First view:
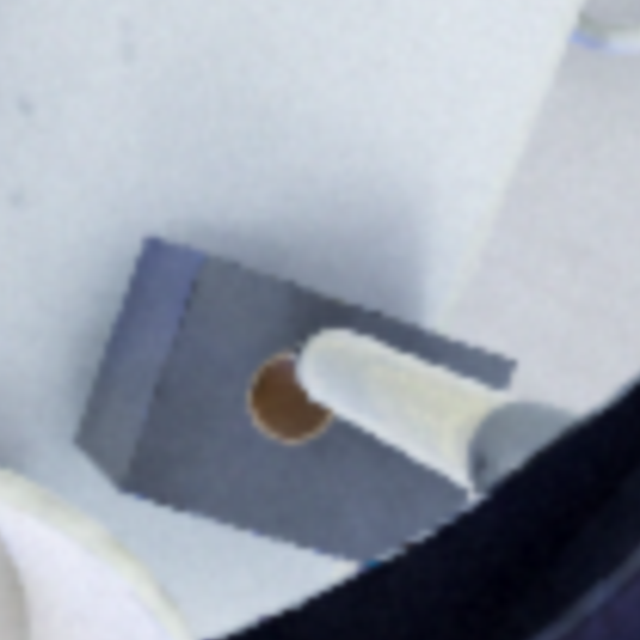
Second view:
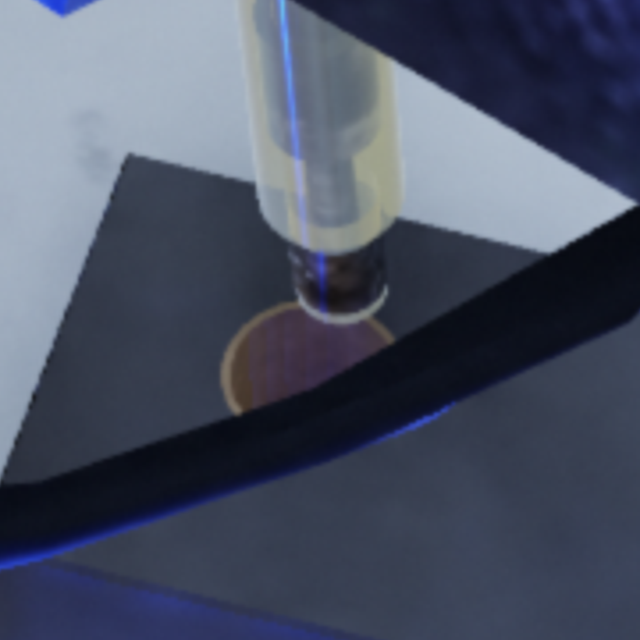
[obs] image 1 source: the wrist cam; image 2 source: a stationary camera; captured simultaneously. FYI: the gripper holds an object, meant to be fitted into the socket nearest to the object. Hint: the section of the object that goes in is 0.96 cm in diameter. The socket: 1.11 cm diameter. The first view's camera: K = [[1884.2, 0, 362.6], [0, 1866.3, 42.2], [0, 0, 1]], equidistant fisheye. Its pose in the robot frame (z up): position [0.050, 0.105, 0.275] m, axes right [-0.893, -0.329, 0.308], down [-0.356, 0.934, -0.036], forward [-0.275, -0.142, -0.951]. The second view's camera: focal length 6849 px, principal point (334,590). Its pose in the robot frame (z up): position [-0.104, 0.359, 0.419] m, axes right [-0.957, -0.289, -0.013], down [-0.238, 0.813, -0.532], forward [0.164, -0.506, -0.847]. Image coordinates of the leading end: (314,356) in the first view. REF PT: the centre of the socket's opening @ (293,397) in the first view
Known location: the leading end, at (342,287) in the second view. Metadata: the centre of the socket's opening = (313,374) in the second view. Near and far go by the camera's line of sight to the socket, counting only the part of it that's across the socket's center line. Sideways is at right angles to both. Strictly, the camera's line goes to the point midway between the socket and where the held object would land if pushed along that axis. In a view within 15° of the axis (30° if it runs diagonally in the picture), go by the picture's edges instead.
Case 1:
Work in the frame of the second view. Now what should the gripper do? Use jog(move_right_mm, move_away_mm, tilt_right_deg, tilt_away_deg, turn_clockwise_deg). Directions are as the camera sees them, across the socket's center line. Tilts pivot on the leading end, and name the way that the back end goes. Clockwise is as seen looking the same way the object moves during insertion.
jog(-2.1, -5.6, 3, 0, 0)
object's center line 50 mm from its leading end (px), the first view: (429,413)
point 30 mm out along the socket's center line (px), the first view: (364,434)
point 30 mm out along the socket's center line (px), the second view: (306,108)
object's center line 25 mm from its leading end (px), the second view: (318,62)
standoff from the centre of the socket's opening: 0.20 cm
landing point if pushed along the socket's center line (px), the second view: (342,304)
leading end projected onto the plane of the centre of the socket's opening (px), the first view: (310,355)
